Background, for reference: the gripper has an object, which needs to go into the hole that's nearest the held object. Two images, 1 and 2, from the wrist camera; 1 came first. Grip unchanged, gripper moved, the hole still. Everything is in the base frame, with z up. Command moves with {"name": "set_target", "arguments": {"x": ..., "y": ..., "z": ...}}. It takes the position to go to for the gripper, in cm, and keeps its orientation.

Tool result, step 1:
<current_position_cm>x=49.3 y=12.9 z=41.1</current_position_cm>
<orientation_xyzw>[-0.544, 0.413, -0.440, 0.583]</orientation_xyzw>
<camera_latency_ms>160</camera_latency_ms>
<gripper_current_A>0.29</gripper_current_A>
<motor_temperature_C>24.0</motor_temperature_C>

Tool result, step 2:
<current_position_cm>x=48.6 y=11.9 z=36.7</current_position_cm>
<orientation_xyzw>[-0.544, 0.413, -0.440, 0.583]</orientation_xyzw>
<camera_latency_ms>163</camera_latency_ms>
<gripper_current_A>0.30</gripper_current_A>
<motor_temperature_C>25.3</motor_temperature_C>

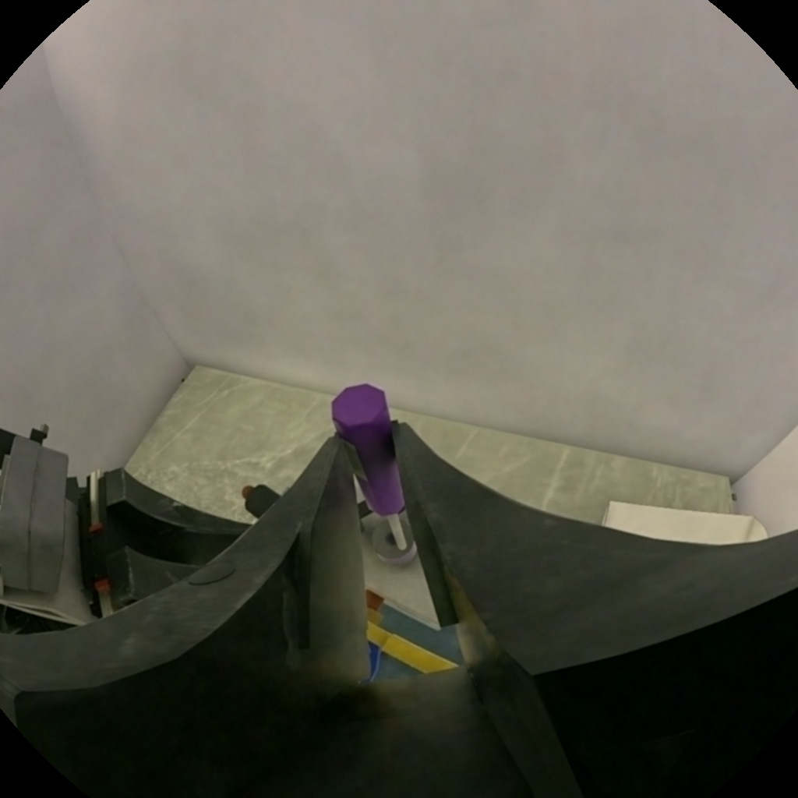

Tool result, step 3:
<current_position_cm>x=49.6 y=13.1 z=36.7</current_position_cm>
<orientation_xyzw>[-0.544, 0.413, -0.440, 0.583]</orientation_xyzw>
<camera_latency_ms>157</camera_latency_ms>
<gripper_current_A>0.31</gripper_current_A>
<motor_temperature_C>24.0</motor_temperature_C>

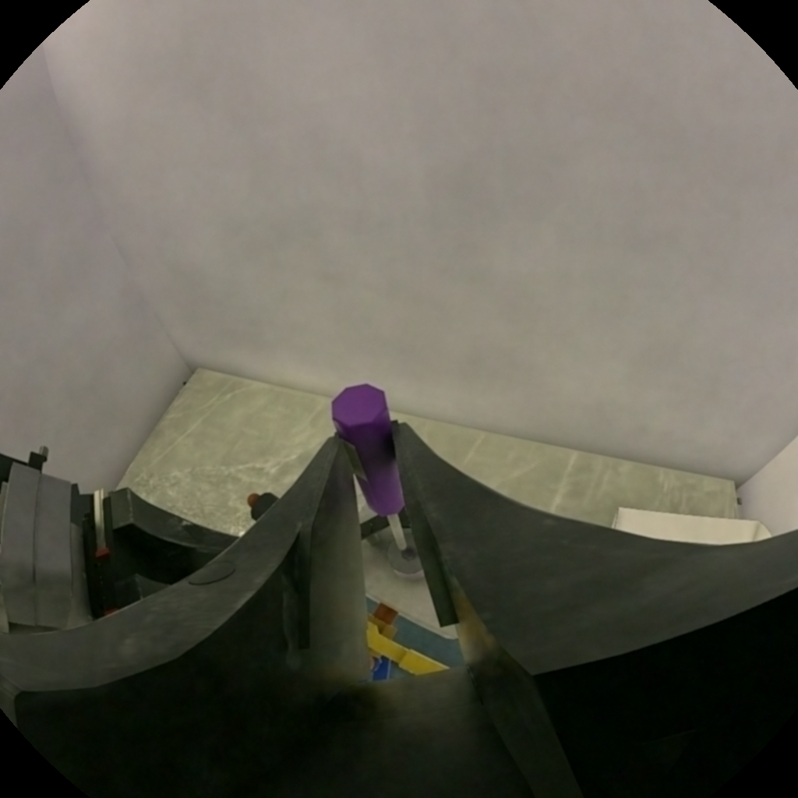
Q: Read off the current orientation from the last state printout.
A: [-0.544, 0.413, -0.440, 0.583]
